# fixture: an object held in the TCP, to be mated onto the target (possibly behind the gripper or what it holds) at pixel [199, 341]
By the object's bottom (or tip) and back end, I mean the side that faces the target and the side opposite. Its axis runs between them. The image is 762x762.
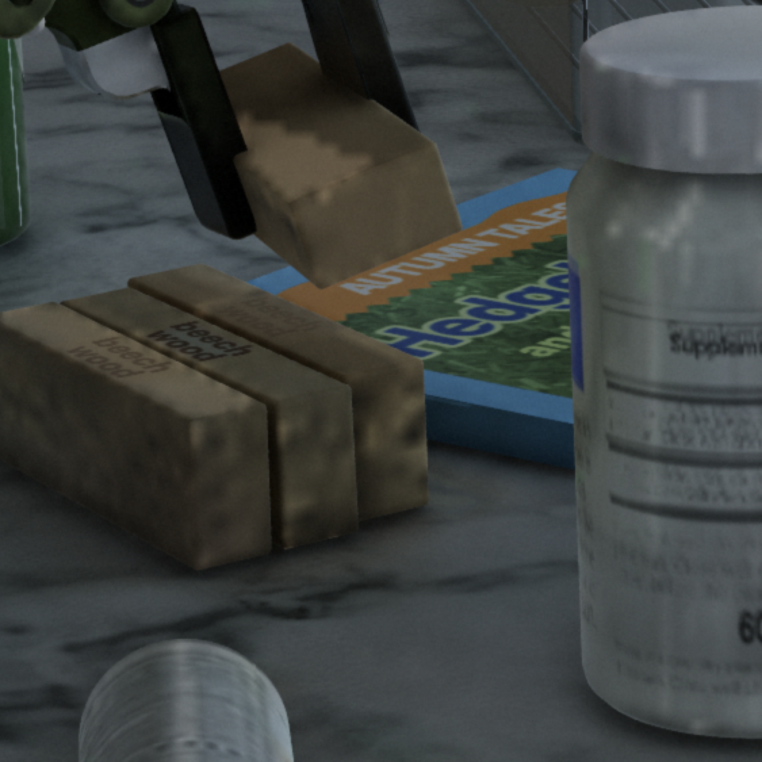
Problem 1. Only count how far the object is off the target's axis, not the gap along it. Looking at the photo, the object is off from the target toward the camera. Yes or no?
Yes
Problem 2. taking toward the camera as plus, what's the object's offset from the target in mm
+14.4 mm
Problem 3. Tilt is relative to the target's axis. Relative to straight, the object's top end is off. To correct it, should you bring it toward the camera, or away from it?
away
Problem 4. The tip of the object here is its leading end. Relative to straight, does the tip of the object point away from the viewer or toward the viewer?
away
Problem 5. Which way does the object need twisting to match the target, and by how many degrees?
Counterclockwise, 13°
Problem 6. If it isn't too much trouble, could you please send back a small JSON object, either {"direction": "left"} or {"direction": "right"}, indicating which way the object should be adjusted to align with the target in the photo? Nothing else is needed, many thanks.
{"direction": "left"}
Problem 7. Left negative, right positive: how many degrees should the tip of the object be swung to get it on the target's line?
-14°
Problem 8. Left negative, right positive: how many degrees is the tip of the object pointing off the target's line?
14°
